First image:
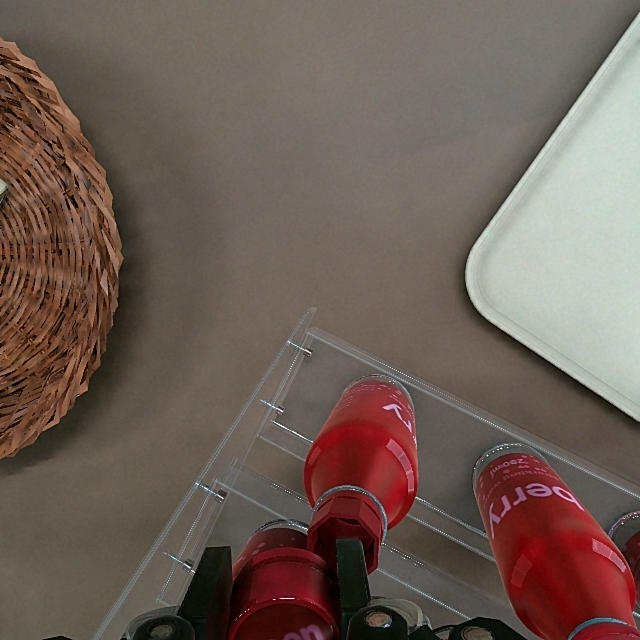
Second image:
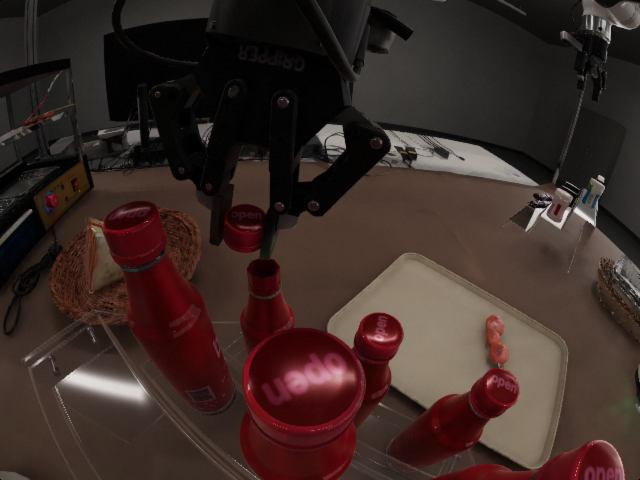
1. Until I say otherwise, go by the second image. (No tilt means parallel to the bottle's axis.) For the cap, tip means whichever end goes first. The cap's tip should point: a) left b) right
b

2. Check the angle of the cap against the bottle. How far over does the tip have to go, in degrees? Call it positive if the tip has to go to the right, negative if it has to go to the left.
+7°

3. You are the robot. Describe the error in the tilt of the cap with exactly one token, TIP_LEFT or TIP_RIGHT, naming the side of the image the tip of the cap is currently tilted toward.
TIP_LEFT

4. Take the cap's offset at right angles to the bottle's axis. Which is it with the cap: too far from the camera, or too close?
Too far from the camera, 3 mm.

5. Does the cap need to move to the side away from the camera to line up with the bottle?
No

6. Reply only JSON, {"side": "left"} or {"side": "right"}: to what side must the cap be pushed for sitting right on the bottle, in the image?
{"side": "right"}

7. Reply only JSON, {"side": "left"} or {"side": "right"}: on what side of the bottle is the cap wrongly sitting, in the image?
{"side": "left"}

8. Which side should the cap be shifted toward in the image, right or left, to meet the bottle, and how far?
Right, 11 mm

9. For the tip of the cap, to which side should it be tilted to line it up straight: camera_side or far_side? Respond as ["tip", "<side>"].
["tip", "camera_side"]
